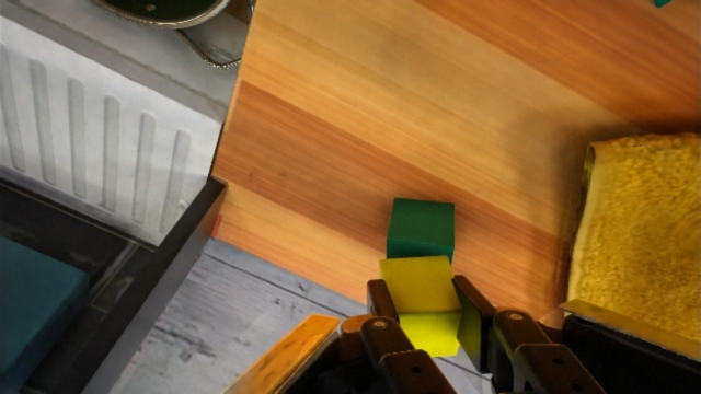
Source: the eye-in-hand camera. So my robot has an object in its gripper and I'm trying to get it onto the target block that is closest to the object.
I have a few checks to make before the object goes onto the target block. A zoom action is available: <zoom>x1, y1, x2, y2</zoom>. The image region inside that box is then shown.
<zoom>330, 210, 480, 360</zoom>
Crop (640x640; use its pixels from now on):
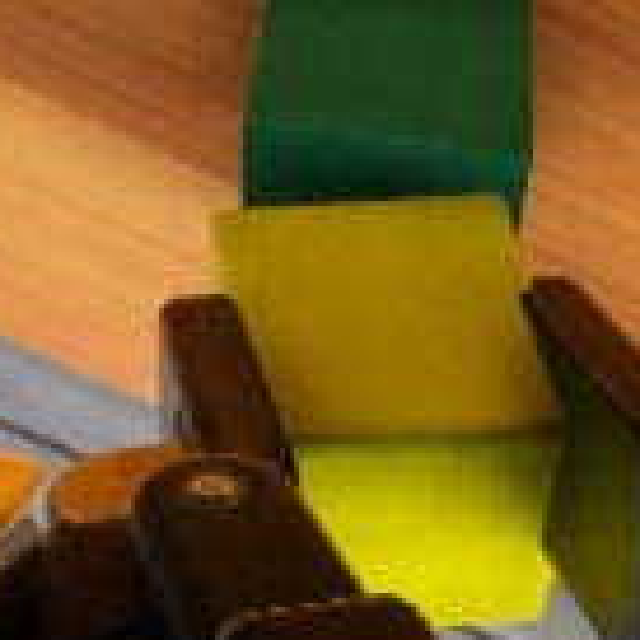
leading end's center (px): (348, 300)
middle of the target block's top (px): (375, 235)
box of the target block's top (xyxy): [235, 122, 535, 340]
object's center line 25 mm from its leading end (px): (395, 501)
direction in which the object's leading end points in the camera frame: [-0.05, -0.58, 0.81]
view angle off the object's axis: 49°
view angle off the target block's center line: 49°
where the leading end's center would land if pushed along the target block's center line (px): (353, 255)
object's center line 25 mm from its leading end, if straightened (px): (326, 509)
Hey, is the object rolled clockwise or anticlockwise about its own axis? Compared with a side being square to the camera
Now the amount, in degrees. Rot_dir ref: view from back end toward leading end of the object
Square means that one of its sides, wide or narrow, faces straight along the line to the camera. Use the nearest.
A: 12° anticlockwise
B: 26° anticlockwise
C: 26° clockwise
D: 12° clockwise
D
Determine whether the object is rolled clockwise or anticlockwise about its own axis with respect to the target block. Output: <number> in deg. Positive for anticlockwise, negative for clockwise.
0
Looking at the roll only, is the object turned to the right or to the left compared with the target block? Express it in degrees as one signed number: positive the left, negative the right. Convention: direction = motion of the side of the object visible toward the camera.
0
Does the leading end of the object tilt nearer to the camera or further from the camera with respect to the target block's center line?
further
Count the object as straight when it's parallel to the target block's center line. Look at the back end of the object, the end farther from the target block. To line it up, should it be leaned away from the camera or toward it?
Away
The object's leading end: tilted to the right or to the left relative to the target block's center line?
left
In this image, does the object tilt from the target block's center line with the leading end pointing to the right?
no
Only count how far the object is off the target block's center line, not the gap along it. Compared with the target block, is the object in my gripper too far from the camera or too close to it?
It's too far from the camera.
